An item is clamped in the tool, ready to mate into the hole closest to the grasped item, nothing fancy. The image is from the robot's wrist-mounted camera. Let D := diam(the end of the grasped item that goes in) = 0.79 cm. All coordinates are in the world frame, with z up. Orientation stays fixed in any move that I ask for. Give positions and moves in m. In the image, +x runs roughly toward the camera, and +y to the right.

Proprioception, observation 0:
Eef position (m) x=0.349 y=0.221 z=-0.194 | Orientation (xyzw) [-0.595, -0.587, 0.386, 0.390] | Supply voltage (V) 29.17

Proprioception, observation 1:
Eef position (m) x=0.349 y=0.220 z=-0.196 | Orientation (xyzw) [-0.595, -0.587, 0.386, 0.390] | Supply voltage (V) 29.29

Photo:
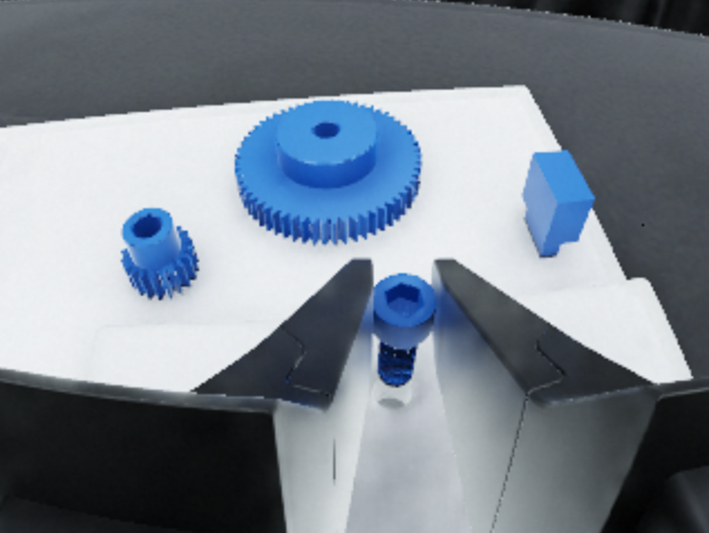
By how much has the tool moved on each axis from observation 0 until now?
x=0.000 y=-0.001 z=-0.002
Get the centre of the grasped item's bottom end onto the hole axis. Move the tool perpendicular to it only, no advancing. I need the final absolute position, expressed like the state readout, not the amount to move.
x=0.351 y=0.220 z=-0.196
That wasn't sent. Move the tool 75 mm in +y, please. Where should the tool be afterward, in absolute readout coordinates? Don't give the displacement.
x=0.349 y=0.295 z=-0.196
